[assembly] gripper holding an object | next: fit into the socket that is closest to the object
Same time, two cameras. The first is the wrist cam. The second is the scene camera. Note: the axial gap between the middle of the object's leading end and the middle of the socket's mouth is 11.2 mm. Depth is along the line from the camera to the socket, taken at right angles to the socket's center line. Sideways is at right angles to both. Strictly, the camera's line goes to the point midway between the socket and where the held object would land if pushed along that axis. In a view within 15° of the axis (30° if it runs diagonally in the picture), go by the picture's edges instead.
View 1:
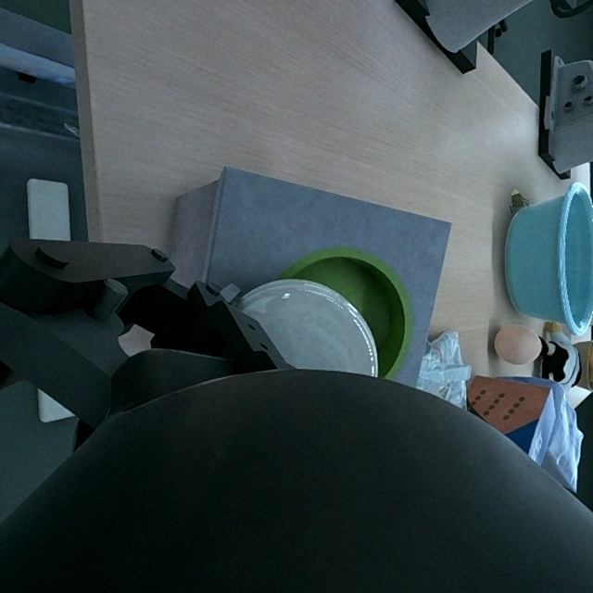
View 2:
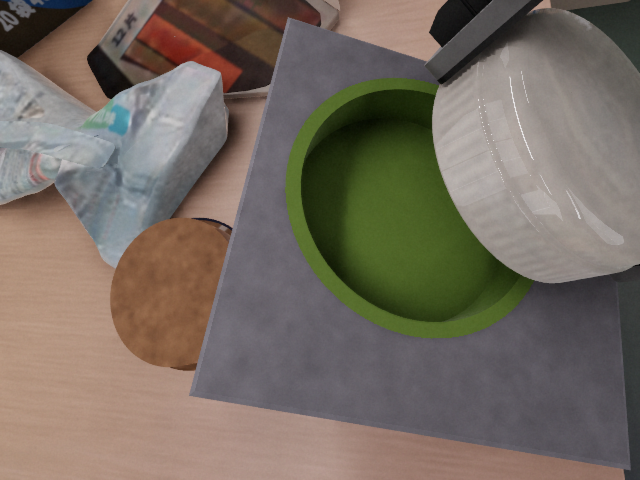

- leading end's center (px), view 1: (292, 356)
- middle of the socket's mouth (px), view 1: (338, 331)
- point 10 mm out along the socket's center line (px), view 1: (347, 336)
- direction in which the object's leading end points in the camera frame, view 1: [-0.02, -0.13, 0.99]
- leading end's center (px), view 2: (523, 164)
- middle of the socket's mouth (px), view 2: (423, 195)
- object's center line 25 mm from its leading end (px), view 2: (616, 120)
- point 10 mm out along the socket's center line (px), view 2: (439, 181)
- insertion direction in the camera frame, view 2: [-0.21, 0.29, 0.93]
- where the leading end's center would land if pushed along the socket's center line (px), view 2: (499, 181)
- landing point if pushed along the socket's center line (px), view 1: (286, 349)
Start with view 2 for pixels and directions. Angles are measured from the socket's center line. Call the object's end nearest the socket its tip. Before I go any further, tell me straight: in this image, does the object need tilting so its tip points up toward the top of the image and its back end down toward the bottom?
No
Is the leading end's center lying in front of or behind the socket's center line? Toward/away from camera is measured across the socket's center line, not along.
behind
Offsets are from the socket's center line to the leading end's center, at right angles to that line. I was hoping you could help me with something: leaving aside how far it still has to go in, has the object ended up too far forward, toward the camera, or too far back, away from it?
back
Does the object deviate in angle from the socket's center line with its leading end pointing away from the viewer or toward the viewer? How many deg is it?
toward, 12°
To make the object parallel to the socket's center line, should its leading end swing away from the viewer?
yes
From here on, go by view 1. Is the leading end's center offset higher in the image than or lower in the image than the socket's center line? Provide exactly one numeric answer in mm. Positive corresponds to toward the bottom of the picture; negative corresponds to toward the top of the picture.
+7.1
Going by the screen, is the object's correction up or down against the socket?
The correction is up on the screen.
